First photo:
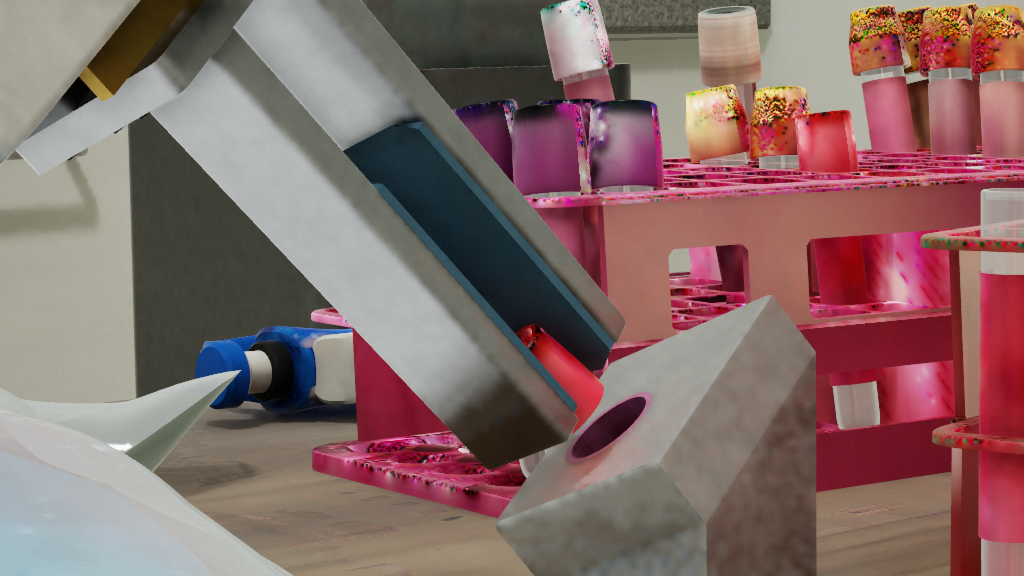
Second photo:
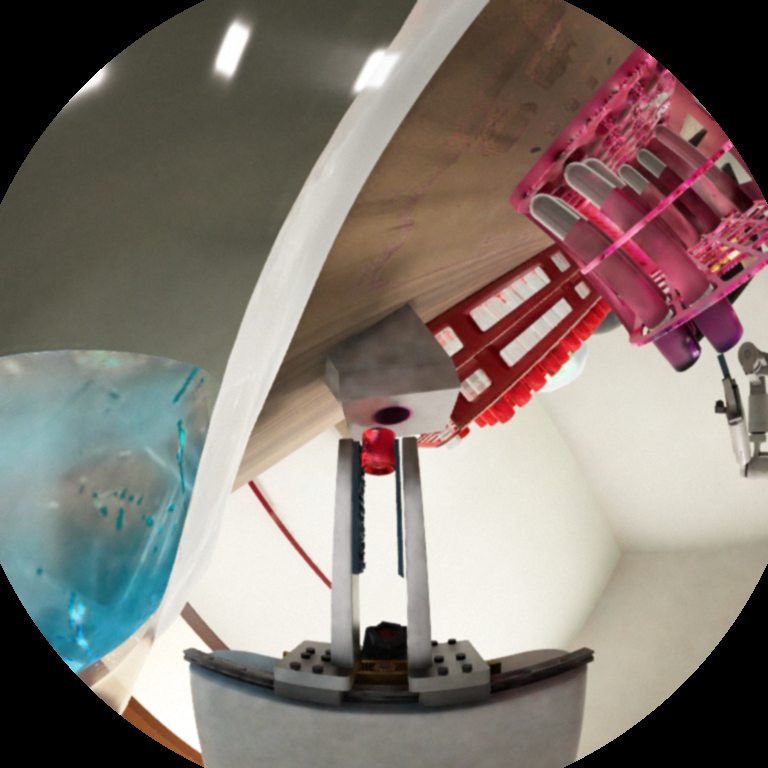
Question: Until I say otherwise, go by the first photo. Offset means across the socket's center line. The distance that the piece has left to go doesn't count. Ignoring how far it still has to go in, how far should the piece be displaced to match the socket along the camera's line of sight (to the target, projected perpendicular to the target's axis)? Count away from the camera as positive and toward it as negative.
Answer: +6.3 mm
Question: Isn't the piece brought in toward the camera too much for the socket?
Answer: Yes
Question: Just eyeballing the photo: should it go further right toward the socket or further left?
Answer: It should go further right.
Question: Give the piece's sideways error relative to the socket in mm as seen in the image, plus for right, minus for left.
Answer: -3.2 mm
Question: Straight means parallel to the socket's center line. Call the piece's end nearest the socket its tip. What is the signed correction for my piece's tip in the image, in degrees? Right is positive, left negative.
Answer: -8°
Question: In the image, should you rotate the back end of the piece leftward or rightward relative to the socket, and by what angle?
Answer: Rightward, 8°
